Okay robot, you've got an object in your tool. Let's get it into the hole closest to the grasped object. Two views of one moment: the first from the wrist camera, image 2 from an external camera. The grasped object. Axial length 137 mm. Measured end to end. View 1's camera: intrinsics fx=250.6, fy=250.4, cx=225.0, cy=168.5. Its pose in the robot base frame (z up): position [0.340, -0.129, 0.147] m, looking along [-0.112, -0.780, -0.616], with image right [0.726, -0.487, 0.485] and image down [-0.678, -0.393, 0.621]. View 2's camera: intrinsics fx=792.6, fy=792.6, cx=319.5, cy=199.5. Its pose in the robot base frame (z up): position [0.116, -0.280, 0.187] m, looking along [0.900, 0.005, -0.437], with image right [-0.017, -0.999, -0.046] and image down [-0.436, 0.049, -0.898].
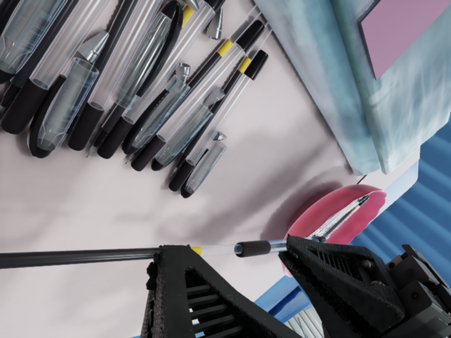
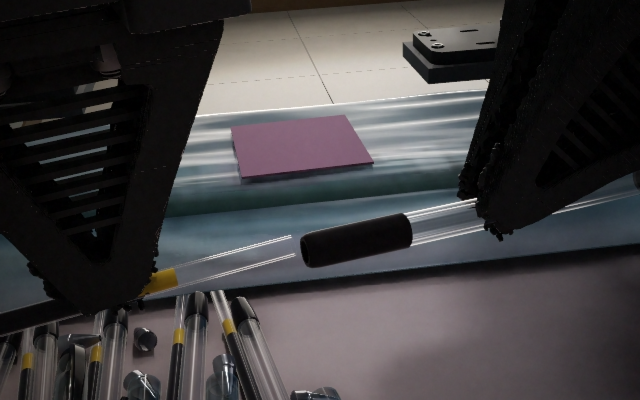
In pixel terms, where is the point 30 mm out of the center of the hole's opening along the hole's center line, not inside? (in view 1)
(200, 252)

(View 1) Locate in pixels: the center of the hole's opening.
(238, 249)

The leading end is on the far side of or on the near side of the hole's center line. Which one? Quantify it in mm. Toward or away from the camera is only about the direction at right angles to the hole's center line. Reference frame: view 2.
far side, 1.7 mm

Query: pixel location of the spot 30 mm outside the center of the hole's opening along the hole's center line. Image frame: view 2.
(191, 282)

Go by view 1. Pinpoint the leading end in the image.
(239, 248)

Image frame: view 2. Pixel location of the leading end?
(292, 245)

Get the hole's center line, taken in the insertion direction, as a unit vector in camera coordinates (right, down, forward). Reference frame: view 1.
[0.72, 0.17, 0.67]

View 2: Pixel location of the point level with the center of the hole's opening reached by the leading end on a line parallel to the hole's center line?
(301, 243)

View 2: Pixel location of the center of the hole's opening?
(305, 251)

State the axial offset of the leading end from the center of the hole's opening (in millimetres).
2.4 mm

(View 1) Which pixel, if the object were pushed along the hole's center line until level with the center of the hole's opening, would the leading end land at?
(242, 248)

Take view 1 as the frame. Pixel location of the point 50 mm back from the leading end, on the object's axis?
(167, 252)

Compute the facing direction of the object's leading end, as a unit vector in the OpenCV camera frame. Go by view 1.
[0.73, 0.18, 0.66]

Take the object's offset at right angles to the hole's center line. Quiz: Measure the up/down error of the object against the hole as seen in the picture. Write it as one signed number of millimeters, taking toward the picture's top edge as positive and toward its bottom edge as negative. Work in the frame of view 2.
+2.4 mm

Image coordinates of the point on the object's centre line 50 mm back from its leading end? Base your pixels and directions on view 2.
(98, 298)
